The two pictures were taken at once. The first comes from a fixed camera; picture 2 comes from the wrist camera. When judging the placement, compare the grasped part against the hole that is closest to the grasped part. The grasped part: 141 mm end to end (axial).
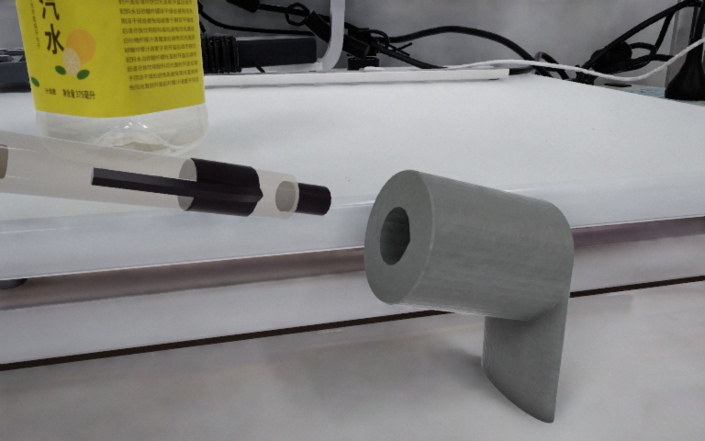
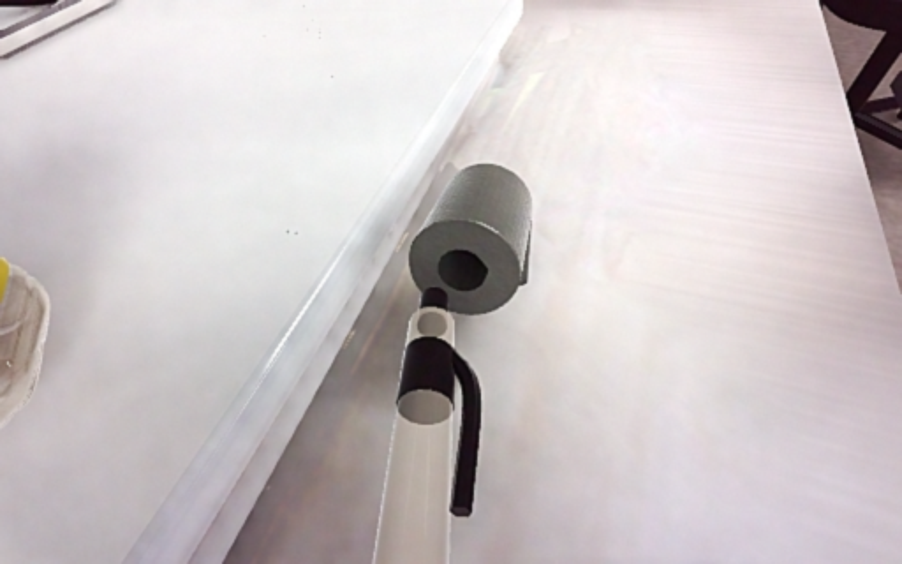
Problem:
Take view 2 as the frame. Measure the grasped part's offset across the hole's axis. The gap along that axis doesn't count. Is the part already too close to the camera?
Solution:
Yes

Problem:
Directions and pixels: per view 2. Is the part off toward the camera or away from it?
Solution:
toward

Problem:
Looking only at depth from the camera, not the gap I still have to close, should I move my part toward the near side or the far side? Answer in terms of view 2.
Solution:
Toward the far side.

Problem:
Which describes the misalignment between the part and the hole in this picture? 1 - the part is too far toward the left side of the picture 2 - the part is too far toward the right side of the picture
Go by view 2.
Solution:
1

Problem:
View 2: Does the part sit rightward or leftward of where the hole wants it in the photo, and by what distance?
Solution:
Leftward, 4.5 mm

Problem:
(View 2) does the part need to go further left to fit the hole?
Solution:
no

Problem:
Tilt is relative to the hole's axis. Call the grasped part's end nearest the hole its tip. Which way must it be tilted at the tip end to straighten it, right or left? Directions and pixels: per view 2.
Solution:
right
